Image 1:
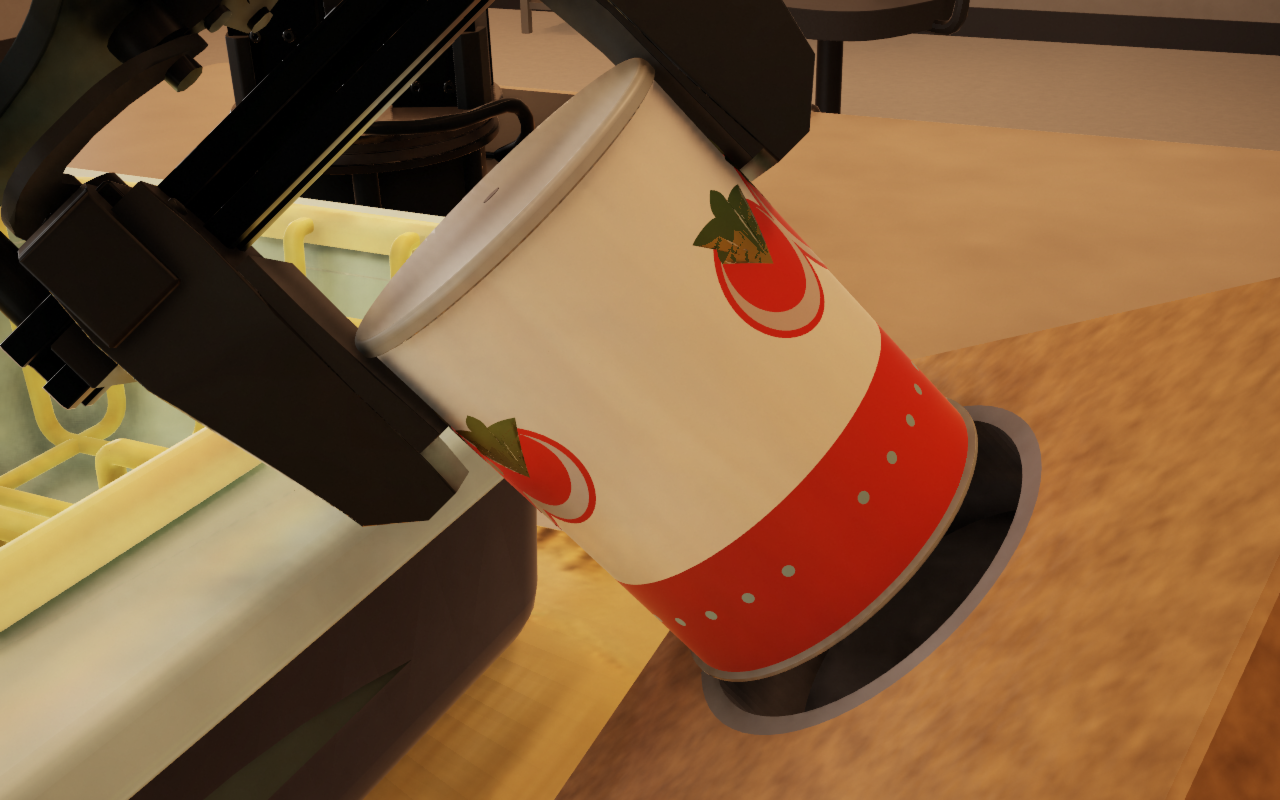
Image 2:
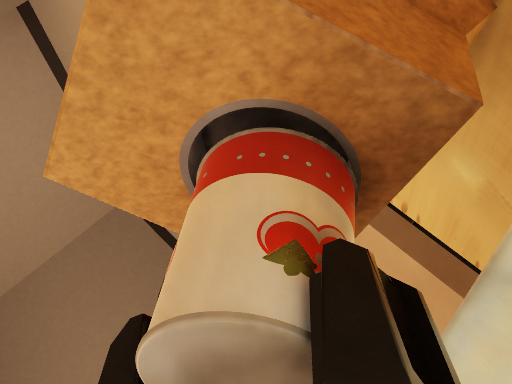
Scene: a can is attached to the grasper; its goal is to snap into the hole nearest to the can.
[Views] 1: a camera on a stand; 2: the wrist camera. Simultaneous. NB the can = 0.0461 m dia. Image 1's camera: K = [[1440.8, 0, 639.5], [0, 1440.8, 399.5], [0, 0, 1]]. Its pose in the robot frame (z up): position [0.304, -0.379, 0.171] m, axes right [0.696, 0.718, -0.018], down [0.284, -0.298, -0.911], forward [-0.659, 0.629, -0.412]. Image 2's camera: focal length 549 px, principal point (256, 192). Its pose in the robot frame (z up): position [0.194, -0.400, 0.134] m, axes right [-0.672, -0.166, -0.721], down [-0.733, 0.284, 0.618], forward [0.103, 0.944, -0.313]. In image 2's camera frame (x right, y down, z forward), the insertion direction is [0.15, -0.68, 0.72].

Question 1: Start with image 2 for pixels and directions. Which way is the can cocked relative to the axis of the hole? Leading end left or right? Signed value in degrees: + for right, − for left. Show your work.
Leading end at (275, 192)
50 mm back along its center line: (249, 346)
If it were straight, that would be at (247, 347)
The difference has a component of 2.1 px right
At about 4.56 px/mm, that's 2.1 / 4.56 = 0.5 mm
Its back end leans asin(0.5 / 50) = 1° that way, so its leading end points left
Final answer: -1
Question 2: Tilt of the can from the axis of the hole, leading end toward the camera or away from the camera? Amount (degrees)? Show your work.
Leading end at (275, 192)
50 mm back along its center line: (249, 346)
If it were straight, that would be at (247, 347)
The difference has a component of 0.6 px toward the camera
At about 2.4 px/mm, that's 0.6 / 2.4 = 0.2 mm
Its back end leans asin(0.2 / 50) = 0° that way
Final answer: 0 deg
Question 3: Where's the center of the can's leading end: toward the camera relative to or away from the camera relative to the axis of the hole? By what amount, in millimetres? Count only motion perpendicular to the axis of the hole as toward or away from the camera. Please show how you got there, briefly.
Image 2: leading end at (275, 192), hole at (268, 176)
Image 1: leading end at (827, 533), hole at (860, 560)
Let g be the gap along the axis, d the offset away from image 2's camera, and s the offset to the right in image 2
s ≈ 3.1 mm
In image 2 it looks 4.3 mm out along the axis: 0.67 g + 0.74 d - 0.01 s = 4.3
In image 1 it looks -0.7 mm across the axis (right is positive): 0.69 d - 0.72 s = -0.7
Solving: g = 4.0 mm, d = 2.2 mm
Final answer: 2.2 mm away
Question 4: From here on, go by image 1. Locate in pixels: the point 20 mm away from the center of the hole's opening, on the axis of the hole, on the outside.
(756, 452)
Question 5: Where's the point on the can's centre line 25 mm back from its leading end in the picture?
(694, 399)
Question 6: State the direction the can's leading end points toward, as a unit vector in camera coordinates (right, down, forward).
[0.68, 0.67, 0.29]
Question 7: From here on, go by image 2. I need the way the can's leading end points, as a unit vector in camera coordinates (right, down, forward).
[0.14, -0.67, 0.72]
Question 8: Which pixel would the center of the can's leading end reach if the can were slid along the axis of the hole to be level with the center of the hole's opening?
(277, 183)
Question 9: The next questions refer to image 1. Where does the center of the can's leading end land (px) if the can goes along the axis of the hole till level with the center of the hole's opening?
(847, 554)
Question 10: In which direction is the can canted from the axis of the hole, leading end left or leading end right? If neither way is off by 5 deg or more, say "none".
none
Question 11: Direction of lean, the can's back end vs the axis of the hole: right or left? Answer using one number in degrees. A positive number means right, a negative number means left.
-1
